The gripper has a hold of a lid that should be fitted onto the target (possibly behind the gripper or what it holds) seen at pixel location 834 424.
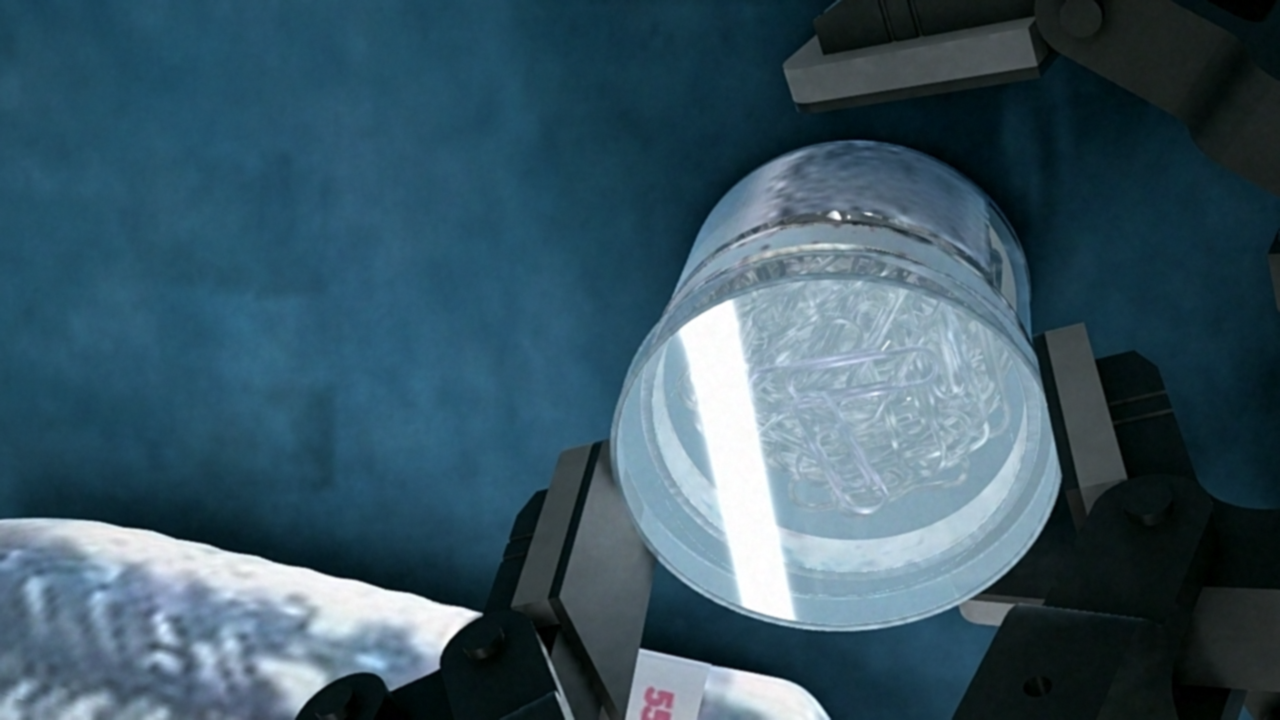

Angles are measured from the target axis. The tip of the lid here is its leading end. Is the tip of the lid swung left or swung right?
It's swung left.
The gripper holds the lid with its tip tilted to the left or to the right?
The tip is tilted to the left.
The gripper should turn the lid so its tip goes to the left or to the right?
So the tip goes to the right.
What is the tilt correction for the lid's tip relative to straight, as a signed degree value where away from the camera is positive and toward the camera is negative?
+3°
